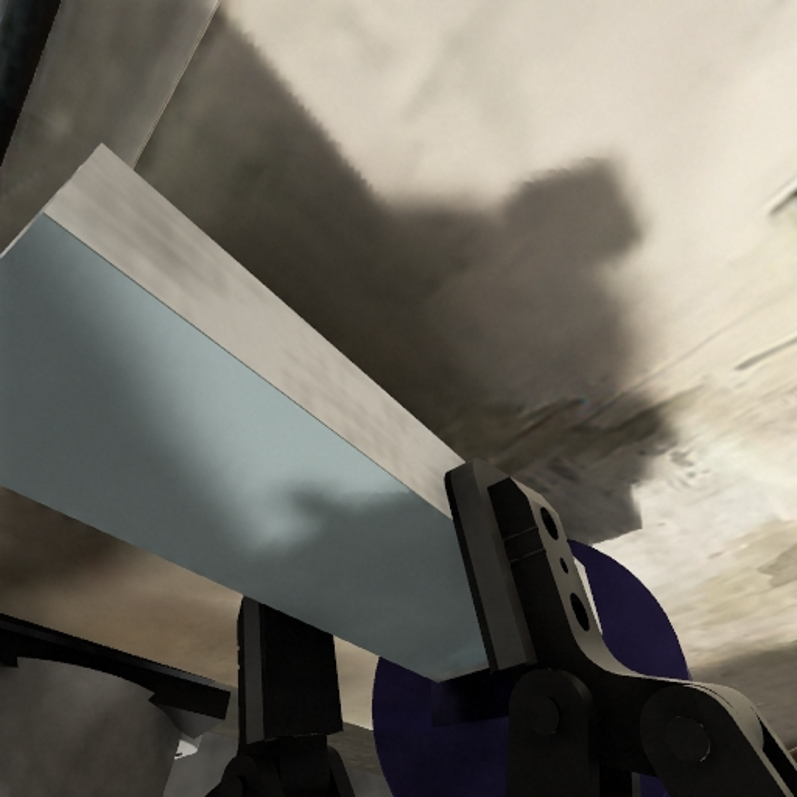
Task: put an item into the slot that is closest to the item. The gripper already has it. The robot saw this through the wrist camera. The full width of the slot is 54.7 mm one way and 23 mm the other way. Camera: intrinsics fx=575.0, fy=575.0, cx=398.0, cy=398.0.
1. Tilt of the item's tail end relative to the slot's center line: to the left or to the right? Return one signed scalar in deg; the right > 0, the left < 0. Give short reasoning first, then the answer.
Leading end at (508, 625)
50 mm back along its center line: (399, 557)
If it were straight, that would be at (437, 531)
The difference has a component of 41.8 px to the left
At about 4.11 px/mm, that's 41.8 / 4.11 = 10.2 mm
Its tail end leans asin(10.2 / 50) = 12° that way, so its leading end points to the right
=> -12

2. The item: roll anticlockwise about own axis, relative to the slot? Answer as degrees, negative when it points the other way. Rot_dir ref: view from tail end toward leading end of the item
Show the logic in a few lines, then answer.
Across its leading end, its midline runs from (503, 593) to (514, 660)
Matched to the slot, that would run from (504, 593) to (514, 660)
So it's rolled about 1° anticlockwise
=> 1

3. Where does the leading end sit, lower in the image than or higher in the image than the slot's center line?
higher

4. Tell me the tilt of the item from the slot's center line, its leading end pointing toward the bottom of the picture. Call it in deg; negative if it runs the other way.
-4

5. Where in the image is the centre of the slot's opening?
(512, 674)

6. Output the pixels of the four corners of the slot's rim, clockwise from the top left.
(430, 652), (593, 621), (612, 701), (432, 727)

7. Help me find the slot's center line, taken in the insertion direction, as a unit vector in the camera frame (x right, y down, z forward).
[0.44, 0.67, 0.60]

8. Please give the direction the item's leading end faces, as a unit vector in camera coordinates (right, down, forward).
[0.61, 0.54, 0.57]

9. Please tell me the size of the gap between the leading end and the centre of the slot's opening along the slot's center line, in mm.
25.3 mm

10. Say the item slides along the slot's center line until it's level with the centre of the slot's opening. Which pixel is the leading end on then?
(535, 661)
